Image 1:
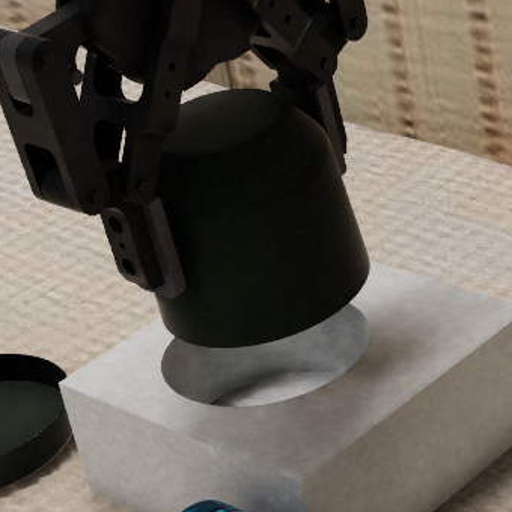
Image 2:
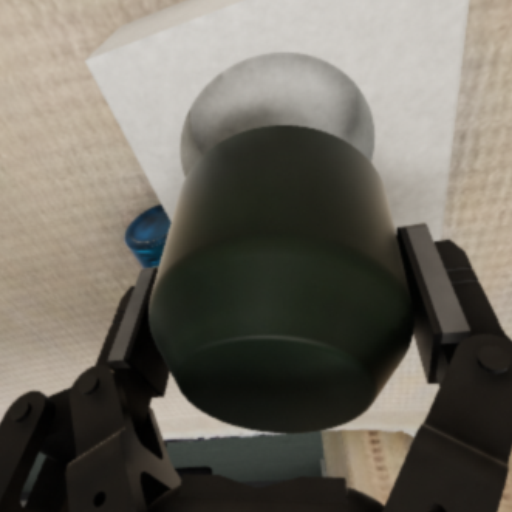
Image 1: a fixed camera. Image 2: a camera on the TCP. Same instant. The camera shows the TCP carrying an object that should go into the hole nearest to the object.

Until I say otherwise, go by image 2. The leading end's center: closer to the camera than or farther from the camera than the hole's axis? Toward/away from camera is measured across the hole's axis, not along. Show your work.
Image 2: leading end at (278, 227), hole at (275, 159)
Image 1: leading end at (265, 286), hole at (265, 346)
Let g be the gap along the axis, d the offset away from image 2's camera, and s the offset to the right in image 2
s ≈ -0.9 mm
In image 2 it looks 23.9 mm out along the axis: 0.48 g + 0.88 d + 0.01 s = 23.9
In image 1 it looks 20.9 mm out along the axis: 0.86 g - 0.44 d + 0.25 s = 20.9
Solving: g = 30.1 mm, d = 10.8 mm
=> Farther
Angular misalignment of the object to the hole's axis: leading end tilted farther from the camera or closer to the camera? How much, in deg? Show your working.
If it were straight, the object would be seen about 39° from end-on
It's seen about 38° from end-on
Its rear end leans 39 - 38 = 1° closer to the camera, so its leading end points farther from the camera
=> Farther, 1°
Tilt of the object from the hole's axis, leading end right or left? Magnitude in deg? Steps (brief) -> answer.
Leading end at (278, 227)
50 mm back along its center line: (274, 338)
If it were straight, that would be at (287, 340)
The difference has a component of 12.7 px left
At about 3.67 px/mm, that's 12.7 / 3.67 = 3.5 mm
Its rear end leans asin(3.5 / 50) = 4° that way, so its leading end points right
=> Right, 4°
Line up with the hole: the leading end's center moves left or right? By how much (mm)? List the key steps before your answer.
Leading end at (278, 227), hole at (275, 159)
Gap along the axis ≈ 30.0 mm
Pushed straight in, it lands at (274, 183)
Its miss has a component of 2.3 px left
Scale that way ≈ 2.42 px/mm
Offset = 2.3 / 2.42 = 1.0 mm
=> Right, 1.0 mm
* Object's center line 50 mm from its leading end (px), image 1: (227, 163)
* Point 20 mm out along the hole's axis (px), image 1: (254, 300)
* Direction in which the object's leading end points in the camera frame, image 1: [0.21, 0.82, 0.54]
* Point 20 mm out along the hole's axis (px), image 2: (277, 186)
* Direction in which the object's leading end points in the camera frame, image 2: [0.11, -0.70, 0.70]
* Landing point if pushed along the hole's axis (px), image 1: (281, 357)
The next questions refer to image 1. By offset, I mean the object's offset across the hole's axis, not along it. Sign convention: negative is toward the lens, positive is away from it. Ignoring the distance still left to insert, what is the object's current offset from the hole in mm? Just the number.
-9.8
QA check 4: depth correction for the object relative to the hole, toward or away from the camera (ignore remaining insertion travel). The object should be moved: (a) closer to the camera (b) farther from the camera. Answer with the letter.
b
